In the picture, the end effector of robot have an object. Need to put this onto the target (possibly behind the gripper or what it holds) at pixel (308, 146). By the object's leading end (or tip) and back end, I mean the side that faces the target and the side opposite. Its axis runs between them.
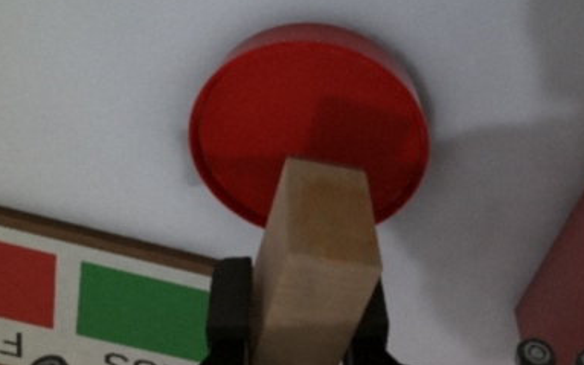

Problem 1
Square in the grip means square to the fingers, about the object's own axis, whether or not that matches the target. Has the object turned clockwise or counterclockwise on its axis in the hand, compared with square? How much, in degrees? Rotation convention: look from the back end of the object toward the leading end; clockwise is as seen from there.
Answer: Clockwise, 13 deg
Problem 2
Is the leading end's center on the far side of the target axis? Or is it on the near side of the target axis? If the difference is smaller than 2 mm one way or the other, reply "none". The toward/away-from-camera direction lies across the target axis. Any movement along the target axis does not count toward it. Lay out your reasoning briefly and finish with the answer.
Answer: Leading end at (299,235), target at (308,146)
Gap along the axis ≈ 27.9 mm
Pushed straight on, it lands at (311,160)
Its miss has a component of 13.5 px to the far side
Scale that way ≈ 3.07 px/mm
Offset = 13.5 / 3.07 = 4.4 mm
So: Far side
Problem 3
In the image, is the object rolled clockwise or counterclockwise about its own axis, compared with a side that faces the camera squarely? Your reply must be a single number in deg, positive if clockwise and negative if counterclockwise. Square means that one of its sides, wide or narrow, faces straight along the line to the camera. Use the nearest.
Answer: 16
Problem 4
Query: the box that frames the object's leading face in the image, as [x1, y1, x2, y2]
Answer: [245, 152, 362, 305]
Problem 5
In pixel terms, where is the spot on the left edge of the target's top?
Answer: (195,128)
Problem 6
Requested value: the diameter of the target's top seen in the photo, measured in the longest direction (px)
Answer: 227 px
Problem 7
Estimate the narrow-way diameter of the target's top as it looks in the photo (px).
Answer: 183 px
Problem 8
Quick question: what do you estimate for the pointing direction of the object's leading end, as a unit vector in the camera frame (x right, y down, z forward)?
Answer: [-0.07, -0.55, 0.83]
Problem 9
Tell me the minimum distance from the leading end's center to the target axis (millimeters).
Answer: 4.6 mm
